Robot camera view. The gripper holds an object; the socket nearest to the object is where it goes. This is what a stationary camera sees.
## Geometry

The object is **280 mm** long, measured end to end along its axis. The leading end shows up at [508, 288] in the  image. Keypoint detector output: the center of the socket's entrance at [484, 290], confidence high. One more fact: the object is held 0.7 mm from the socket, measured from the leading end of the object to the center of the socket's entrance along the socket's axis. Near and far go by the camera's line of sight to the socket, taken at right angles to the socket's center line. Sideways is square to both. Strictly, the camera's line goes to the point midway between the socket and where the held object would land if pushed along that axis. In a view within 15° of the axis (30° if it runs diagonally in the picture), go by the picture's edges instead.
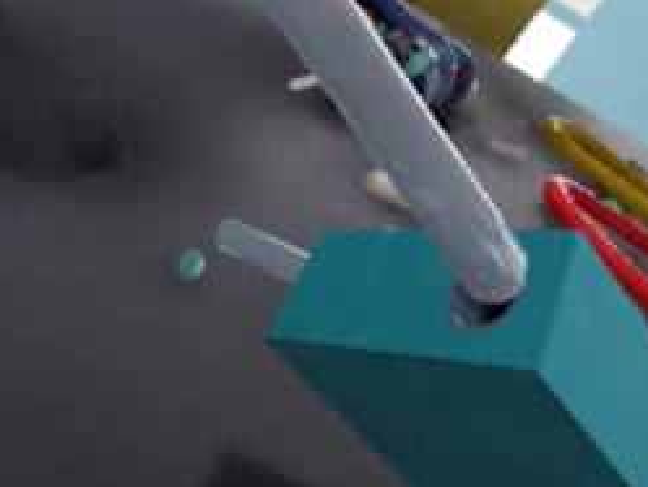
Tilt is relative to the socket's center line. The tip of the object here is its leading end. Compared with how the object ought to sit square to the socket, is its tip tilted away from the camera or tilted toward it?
Toward it
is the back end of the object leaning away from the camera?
yes
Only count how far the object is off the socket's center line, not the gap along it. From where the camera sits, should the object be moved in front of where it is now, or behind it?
behind
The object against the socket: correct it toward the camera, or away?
away
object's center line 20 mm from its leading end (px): [401, 136]
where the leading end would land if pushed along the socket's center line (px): [511, 292]
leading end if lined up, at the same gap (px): [481, 286]
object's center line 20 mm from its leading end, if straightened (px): [400, 152]
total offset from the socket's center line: 0.003 m
